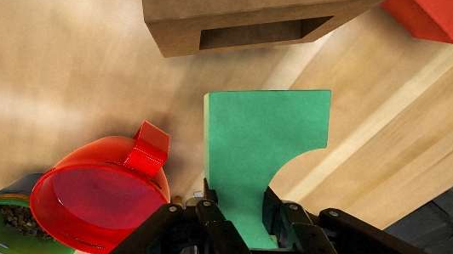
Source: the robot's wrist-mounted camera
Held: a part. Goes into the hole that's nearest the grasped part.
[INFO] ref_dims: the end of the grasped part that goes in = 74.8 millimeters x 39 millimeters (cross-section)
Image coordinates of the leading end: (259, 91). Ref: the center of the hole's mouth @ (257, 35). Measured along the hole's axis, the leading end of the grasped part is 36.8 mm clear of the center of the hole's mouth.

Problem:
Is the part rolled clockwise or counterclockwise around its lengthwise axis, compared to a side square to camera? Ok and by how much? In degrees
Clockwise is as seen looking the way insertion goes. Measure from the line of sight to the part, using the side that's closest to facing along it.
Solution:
19 deg clockwise

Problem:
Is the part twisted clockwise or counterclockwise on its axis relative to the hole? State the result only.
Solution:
Clockwise

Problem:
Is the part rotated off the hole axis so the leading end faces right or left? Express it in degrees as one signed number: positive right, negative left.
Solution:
+5

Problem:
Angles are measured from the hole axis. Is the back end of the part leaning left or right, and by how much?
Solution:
Left, 5°

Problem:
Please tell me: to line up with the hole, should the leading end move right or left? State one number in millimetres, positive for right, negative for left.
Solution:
-0.1

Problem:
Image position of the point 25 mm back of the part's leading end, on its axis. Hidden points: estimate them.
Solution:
(258, 127)

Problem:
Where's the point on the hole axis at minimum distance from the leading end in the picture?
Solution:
(259, 91)

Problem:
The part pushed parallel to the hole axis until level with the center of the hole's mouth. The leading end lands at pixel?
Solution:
(257, 36)
